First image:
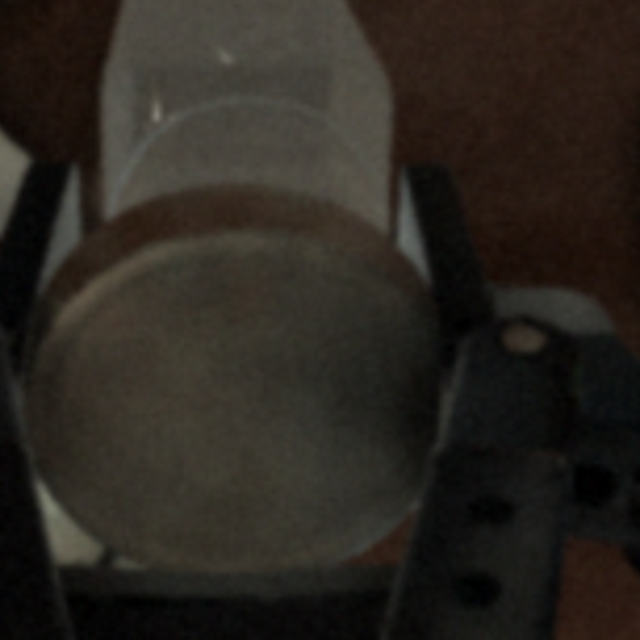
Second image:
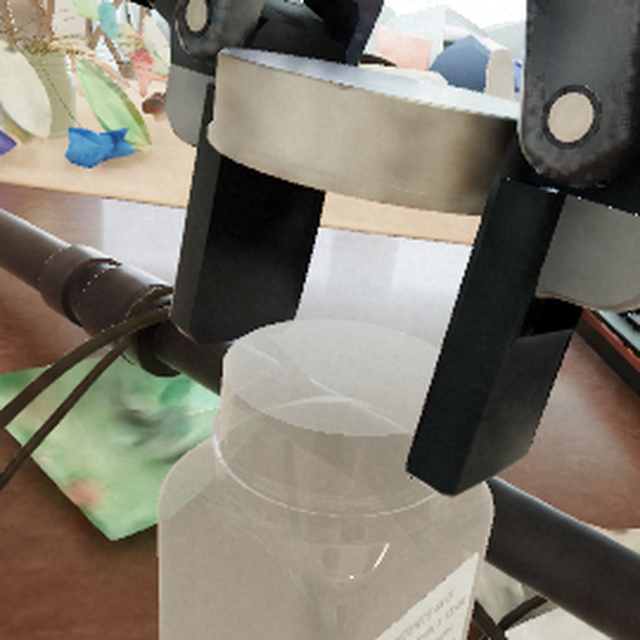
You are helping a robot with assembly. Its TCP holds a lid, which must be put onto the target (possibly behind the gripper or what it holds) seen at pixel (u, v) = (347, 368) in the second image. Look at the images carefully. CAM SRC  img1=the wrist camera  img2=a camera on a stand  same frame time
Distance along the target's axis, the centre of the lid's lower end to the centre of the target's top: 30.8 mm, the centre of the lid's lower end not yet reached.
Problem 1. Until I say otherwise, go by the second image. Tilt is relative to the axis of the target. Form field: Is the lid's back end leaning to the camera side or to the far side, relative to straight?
The back end leans 2° to the far side.

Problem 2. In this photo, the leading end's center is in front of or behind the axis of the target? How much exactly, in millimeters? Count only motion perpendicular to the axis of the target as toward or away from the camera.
in front, 1 mm

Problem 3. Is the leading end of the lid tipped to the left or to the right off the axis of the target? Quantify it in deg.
left, 2°

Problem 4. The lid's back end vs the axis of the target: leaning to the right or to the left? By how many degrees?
right, 2°
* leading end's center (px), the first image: (236, 371)
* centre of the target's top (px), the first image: (251, 262)
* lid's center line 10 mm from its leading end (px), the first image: (236, 420)
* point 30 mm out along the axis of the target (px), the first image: (255, 366)
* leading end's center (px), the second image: (387, 168)
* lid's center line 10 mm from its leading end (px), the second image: (401, 88)
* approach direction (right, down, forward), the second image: [-0.16, 0.89, 0.43]
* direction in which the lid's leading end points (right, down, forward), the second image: [-0.20, 0.90, 0.38]
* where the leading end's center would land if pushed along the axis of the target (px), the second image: (358, 373)
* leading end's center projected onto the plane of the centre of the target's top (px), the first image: (235, 263)

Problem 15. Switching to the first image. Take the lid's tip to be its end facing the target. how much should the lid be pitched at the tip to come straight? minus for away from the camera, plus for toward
-3°
